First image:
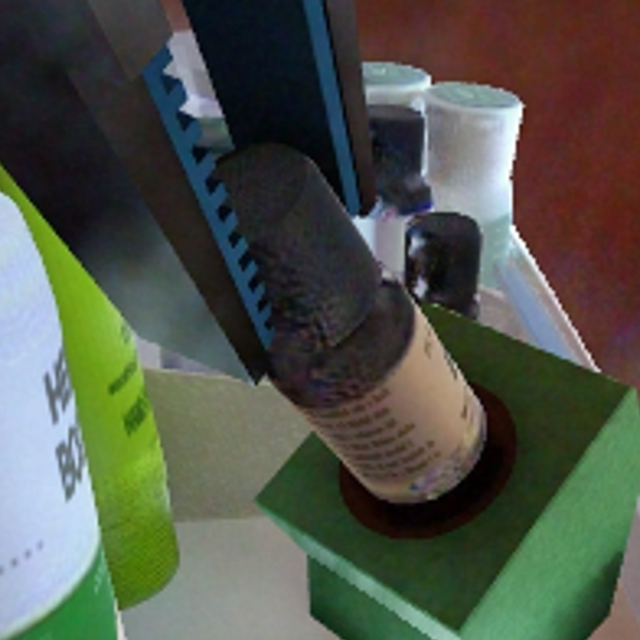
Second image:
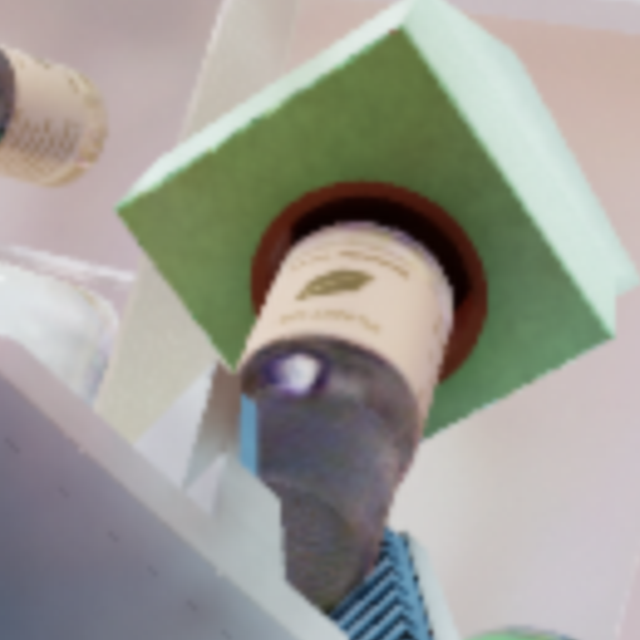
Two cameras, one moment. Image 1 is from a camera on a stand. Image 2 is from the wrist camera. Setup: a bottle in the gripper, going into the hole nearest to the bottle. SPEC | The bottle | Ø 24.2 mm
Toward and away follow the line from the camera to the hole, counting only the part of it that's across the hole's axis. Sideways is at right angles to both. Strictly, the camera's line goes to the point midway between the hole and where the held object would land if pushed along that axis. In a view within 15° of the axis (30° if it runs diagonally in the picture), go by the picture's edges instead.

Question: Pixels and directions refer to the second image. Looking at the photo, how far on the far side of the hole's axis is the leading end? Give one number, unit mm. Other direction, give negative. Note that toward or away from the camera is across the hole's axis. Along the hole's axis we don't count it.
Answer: -0.5
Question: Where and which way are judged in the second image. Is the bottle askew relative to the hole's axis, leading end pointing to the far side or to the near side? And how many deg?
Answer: 3.7 degrees to the near side
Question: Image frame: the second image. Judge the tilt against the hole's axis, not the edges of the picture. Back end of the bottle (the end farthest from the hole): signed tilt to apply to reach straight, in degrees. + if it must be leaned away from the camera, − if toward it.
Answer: -3.7°
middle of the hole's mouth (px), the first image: (426, 454)
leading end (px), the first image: (423, 444)
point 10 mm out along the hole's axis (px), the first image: (407, 423)
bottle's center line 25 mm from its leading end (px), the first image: (359, 361)
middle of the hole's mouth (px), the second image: (367, 294)
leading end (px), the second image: (364, 299)
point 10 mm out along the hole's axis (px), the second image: (355, 324)
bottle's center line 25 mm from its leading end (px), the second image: (331, 394)
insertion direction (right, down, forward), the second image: [0.20, -0.30, 0.93]
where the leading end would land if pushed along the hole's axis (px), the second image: (368, 291)
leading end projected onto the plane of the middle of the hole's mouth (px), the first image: (428, 453)
